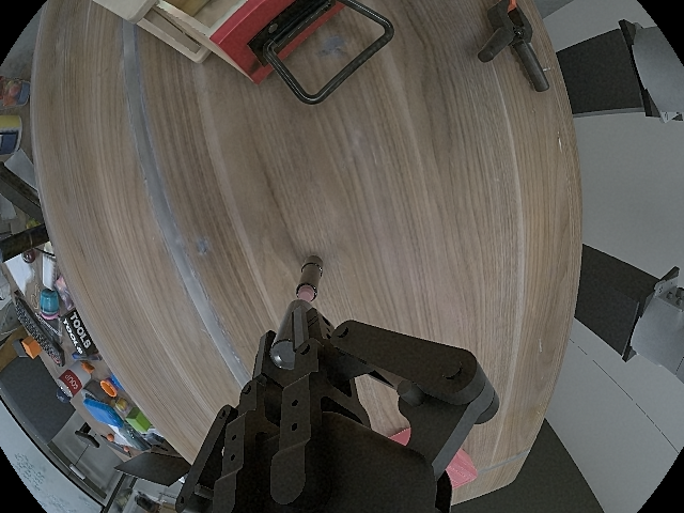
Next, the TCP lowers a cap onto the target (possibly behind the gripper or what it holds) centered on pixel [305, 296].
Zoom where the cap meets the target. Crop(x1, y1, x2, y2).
crop(260, 260, 370, 370)
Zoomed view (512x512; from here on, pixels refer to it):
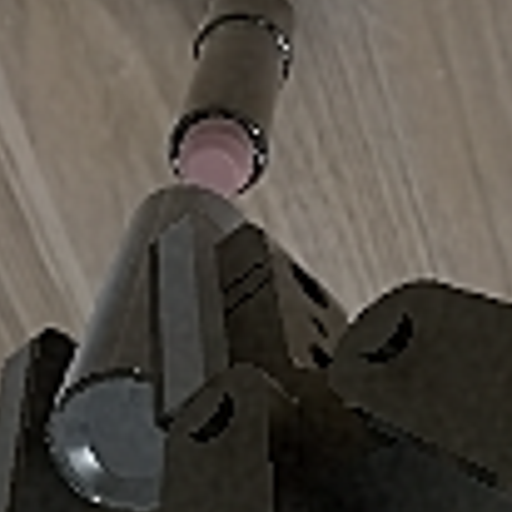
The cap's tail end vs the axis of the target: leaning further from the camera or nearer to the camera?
nearer
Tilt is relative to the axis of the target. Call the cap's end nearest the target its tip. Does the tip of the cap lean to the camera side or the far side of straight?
It leans to the far side, by 7°.
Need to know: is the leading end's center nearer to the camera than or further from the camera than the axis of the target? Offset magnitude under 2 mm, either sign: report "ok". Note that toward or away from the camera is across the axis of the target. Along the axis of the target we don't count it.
further
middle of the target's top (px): x=212, y=172
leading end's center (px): x=188, y=244
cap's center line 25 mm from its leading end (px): x=167, y=318
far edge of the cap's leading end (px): x=174, y=299
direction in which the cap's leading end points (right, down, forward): [-0.04, -0.19, 0.98]
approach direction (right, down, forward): [-0.01, -0.31, 0.95]
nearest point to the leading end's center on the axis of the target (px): x=202, y=212
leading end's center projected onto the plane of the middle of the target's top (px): x=199, y=202
